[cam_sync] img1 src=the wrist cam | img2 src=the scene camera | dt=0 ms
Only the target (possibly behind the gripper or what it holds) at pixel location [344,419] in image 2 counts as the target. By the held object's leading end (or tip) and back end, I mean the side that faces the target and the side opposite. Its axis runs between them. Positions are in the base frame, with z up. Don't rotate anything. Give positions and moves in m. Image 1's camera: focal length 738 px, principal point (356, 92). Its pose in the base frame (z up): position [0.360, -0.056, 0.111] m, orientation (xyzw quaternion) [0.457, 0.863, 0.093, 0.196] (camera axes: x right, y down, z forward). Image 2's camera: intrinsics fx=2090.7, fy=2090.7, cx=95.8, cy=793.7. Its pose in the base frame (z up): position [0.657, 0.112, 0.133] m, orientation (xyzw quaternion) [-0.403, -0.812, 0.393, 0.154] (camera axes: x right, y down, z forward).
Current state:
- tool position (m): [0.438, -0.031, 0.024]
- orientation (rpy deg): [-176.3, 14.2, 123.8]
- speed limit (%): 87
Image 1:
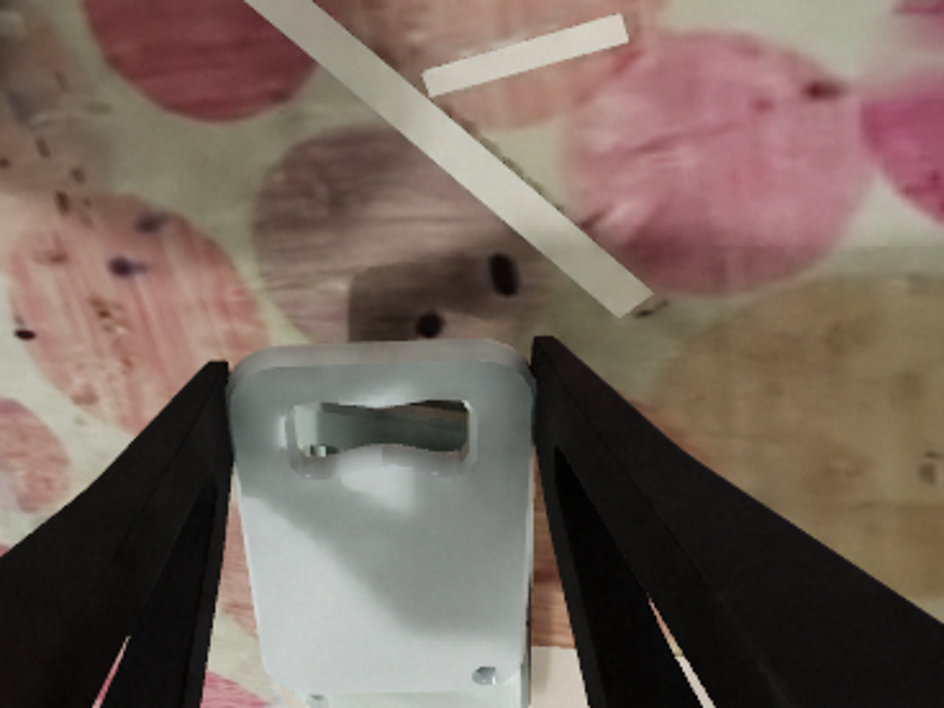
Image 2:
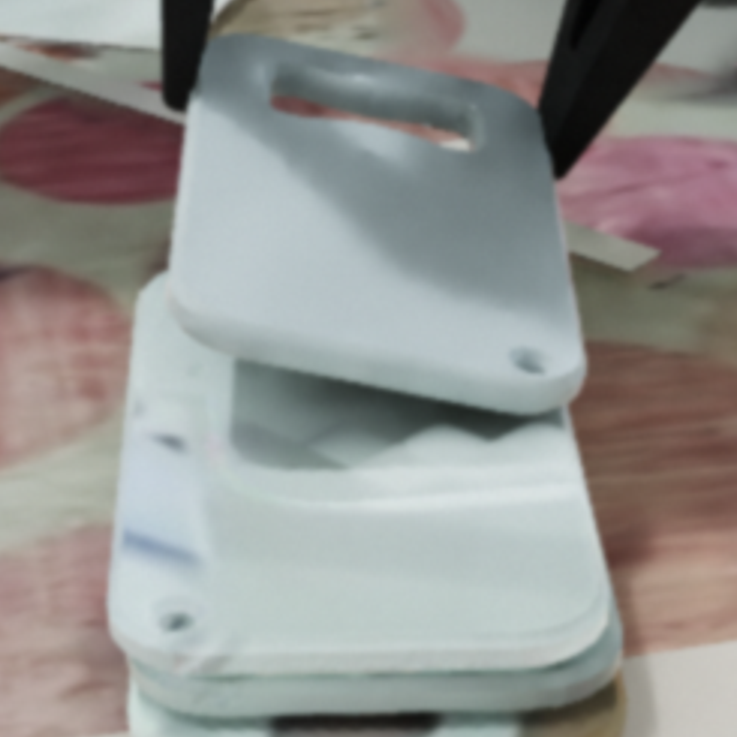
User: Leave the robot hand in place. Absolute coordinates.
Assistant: [0.438, -0.031, 0.024]

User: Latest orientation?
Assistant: [-176.3, 14.2, 123.8]
